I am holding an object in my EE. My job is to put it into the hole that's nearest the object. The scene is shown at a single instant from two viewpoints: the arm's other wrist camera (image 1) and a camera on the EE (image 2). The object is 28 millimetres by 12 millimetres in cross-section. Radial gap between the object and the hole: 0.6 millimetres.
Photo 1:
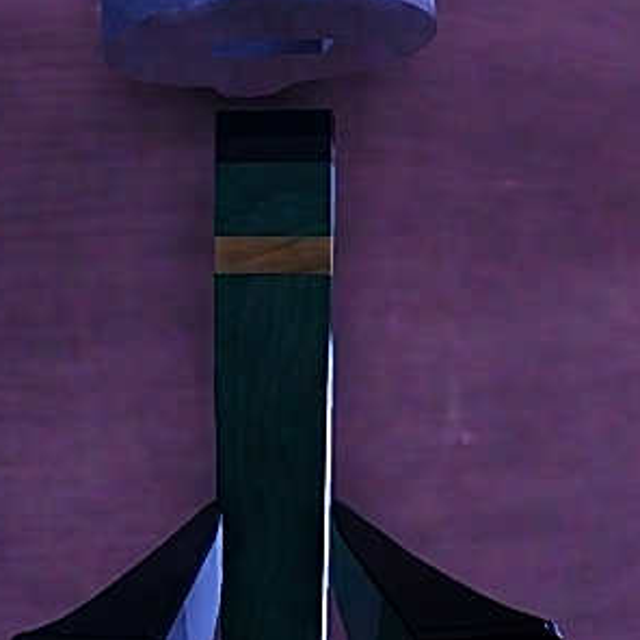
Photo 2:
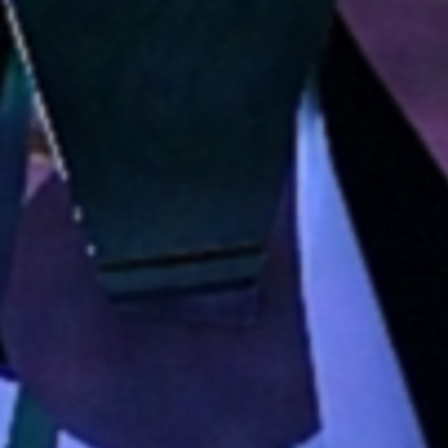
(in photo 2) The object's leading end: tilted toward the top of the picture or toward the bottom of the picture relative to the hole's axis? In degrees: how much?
0°
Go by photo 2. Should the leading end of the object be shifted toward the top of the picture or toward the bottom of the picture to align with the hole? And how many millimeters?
down, 0.7 mm
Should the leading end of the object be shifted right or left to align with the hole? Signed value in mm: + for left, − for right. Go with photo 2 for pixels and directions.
0.2
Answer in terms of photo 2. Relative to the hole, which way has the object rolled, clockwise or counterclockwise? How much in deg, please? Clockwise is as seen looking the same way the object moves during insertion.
counterclockwise, 16°
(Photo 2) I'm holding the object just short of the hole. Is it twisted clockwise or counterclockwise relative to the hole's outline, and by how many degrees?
Counterclockwise, 16 degrees.
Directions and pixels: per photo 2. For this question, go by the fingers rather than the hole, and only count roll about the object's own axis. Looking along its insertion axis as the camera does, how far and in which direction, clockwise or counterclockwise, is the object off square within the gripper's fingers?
It's 11° counterclockwise off square in the fingers.
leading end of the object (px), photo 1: [276, 113]
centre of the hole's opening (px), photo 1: [271, 48]
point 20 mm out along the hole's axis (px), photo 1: [278, 126]
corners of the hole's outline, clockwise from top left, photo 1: [213, 44], [335, 38], [324, 53], [210, 59]
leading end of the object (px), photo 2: [178, 270]
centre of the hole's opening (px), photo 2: [186, 289]
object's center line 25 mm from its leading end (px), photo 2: [178, 240]
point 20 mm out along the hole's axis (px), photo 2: [176, 269]
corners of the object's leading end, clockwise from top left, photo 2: [103, 249], [245, 233], [255, 288], [110, 305]
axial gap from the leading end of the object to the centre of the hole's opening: 16.6 mm
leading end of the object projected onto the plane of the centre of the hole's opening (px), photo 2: [187, 285]
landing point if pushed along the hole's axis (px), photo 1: [270, 49]
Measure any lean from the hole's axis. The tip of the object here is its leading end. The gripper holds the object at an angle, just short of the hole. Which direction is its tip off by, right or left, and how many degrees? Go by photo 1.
Right, 6 degrees
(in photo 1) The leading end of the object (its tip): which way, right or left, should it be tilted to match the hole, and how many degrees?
Left, 6°
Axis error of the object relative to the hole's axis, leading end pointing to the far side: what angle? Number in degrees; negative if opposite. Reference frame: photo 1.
0
